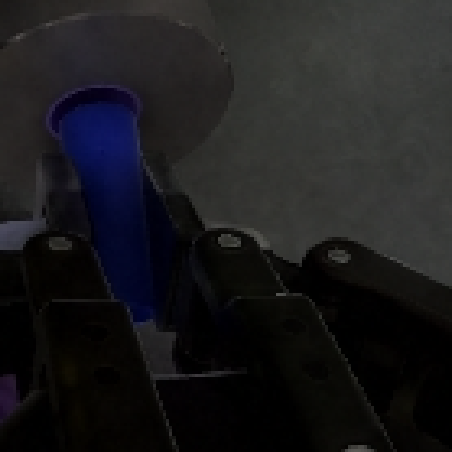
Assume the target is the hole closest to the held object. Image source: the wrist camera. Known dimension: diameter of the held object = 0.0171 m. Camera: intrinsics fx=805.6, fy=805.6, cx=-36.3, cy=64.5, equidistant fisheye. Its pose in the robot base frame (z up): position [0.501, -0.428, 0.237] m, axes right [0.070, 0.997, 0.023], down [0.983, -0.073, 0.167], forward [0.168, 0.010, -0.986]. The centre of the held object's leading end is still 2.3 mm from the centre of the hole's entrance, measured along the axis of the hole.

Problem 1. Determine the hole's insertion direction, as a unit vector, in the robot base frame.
[-0.63, 0.00, -0.78]
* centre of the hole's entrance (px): (93, 115)
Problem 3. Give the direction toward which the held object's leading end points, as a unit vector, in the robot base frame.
[-0.69, 0.06, -0.72]
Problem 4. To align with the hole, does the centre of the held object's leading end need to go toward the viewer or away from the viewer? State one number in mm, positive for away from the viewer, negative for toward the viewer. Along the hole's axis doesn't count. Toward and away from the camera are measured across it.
0.1
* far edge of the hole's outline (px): (99, 140)
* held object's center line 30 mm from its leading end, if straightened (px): (120, 242)
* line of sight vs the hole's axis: 53.4 degrees
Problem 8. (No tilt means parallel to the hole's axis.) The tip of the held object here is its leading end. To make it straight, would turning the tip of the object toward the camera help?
No
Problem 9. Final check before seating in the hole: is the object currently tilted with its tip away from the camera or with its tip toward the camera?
It is tilted with its tip 3.9° toward the camera.
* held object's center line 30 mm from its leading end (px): (110, 248)
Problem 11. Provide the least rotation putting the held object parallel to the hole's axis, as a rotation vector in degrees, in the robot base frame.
[-3, -5, 2]
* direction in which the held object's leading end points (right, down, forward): [-0.01, -0.80, 0.60]
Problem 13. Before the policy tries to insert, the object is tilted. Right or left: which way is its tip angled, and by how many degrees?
Right, 4.3 degrees
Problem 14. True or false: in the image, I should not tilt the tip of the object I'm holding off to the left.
False
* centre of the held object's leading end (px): (97, 123)
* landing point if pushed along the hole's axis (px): (95, 115)
